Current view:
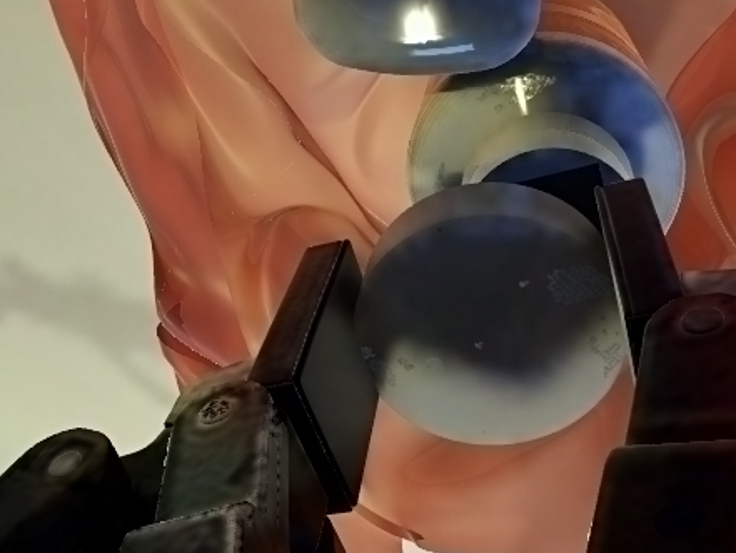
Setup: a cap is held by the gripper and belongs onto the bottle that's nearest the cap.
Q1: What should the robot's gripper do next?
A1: Shift the cap 10 mm to the right. Then guide it straight on.

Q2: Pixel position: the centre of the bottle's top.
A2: (552, 231)

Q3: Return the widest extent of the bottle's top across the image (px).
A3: 180 px

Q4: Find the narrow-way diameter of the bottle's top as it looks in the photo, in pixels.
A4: 158 px

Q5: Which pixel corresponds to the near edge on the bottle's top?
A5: (550, 146)

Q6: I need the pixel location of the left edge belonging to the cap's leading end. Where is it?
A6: (364, 305)

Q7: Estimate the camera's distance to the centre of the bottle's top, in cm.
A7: 14.8 cm

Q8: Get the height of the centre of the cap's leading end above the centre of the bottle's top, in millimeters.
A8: 21 mm

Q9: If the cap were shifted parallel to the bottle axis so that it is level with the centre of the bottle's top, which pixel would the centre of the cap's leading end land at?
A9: (493, 238)
